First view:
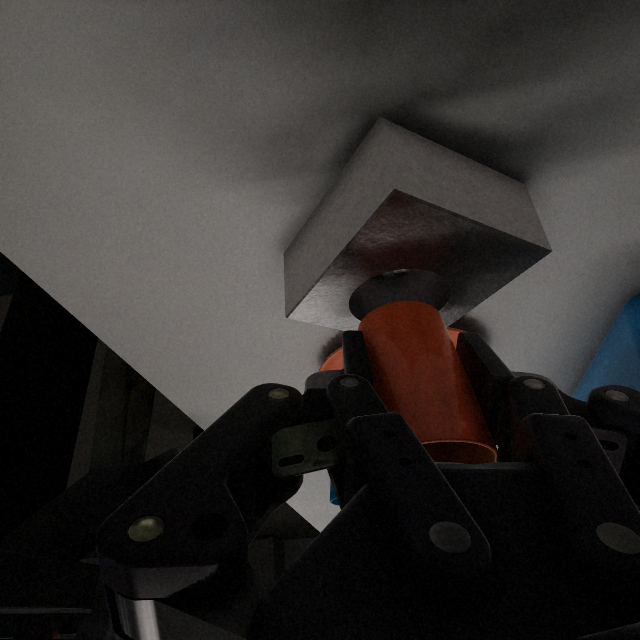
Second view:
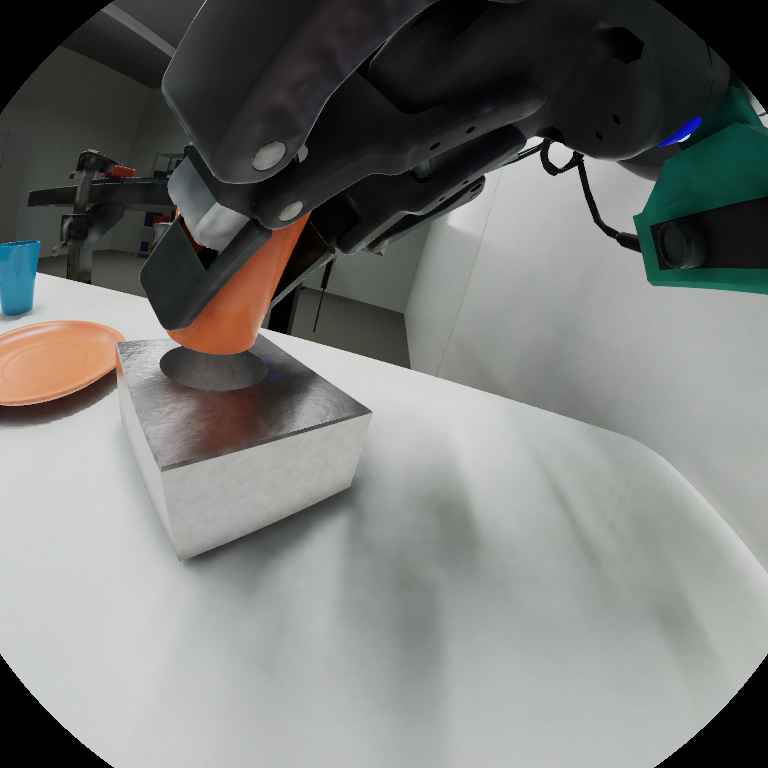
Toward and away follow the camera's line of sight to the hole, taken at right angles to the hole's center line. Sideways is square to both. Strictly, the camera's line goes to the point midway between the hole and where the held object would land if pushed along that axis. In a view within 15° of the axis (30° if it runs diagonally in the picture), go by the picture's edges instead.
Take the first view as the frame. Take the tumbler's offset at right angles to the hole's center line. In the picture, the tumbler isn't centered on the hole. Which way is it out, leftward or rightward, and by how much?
Leftward, 2 mm
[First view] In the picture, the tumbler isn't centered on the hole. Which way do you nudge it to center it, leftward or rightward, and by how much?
Rightward, 2 mm
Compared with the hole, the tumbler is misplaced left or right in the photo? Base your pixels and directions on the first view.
Left
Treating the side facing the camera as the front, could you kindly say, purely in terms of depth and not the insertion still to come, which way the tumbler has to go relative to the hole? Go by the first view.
Toward the front
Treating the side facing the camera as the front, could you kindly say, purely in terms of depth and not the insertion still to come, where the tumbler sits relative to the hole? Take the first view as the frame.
Behind it
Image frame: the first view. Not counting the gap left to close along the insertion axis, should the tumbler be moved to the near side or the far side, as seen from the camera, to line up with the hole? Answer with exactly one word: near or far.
near
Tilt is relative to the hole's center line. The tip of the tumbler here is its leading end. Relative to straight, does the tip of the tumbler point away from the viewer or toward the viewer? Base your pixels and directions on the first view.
away
